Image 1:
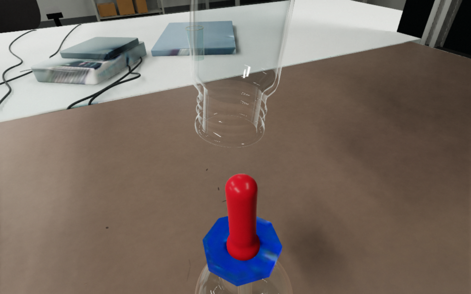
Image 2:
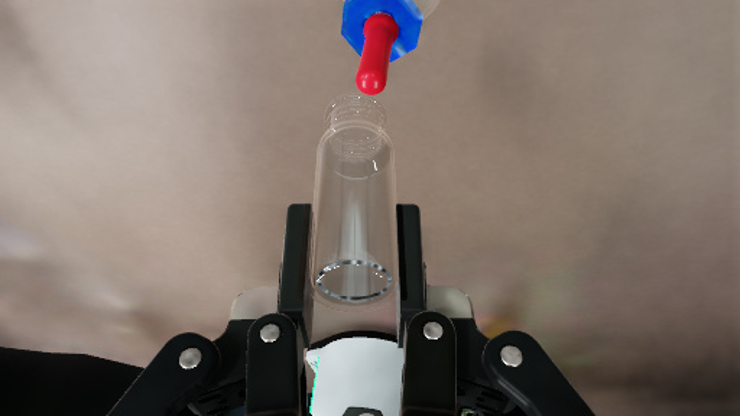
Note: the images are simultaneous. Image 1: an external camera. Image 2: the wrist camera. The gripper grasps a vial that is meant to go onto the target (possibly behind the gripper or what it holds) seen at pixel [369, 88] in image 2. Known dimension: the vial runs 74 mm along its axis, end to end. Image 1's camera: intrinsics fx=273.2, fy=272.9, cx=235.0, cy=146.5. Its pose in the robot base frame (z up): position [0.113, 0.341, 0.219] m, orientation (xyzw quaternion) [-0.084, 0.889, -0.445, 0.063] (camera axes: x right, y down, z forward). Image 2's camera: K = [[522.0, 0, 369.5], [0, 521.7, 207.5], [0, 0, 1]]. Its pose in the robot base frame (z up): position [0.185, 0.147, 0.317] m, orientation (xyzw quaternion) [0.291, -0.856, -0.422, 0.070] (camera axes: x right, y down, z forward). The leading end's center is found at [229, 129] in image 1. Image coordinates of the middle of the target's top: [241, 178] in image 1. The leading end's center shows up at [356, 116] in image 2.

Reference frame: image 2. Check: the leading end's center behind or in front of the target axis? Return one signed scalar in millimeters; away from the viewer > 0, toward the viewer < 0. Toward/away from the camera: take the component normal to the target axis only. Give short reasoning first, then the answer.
Image 2: leading end at [356, 116], target at [369, 88]
Image 1: leading end at [229, 129], target at [241, 178]
Let g be the gap along the axis, d the offset away from image 2's camera, and s the offset to the right in image 2
s ≈ -2.8 mm
In image 2 it looks 11.1 mm out along the axis: 0.62 g + 0.79 d + 0.01 s = 11.1
In image 1 it looks 16.9 mm out along the axis: 0.73 g - 0.67 d + 0.14 s = 16.9
Solving: g = 21.3 mm, d = -2.6 mm
Answer: -2.6
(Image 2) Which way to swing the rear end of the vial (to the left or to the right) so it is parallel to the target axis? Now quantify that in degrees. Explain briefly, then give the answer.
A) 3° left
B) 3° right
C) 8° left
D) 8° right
Leading end at [356, 116]
50 mm back along its center line: [354, 224]
If it were straight, that would be at [333, 221]
The difference has a component of 21.9 px to the right
At about 3.22 px/mm, that's 21.9 / 3.22 = 6.8 mm
Its rear end leans asin(6.8 / 50) = 8° that way, so its leading end points to the left
Answer: C
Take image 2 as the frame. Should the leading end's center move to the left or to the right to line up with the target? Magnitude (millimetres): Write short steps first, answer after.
Leading end at [356, 116], target at [369, 88]
Gap along the axis ≈ 21.3 mm
Pushed straight on, it lands at [363, 81]
Its miss has a component of 7.1 px to the left
Scale that way ≈ 2.51 px/mm
Offset = 7.1 / 2.51 = 2.8 mm
Answer: right, 2.8 mm
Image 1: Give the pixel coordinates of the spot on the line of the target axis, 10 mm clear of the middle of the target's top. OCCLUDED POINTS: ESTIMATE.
[240, 158]
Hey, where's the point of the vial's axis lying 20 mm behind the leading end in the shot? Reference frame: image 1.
[235, 72]
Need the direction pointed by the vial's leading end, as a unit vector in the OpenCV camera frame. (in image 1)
[-0.09, 0.82, 0.57]
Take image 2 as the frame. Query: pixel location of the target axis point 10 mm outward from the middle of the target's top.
[366, 104]
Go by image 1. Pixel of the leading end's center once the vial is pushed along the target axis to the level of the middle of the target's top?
[232, 175]
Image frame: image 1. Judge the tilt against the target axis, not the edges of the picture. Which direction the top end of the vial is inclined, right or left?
It is inclined to the right.
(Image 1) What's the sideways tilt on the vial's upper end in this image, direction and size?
Right, 8°
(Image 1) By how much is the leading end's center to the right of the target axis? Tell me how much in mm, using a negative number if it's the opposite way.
-3.3
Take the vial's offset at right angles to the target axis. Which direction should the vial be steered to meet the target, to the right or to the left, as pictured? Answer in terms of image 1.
It should be steered to the right.
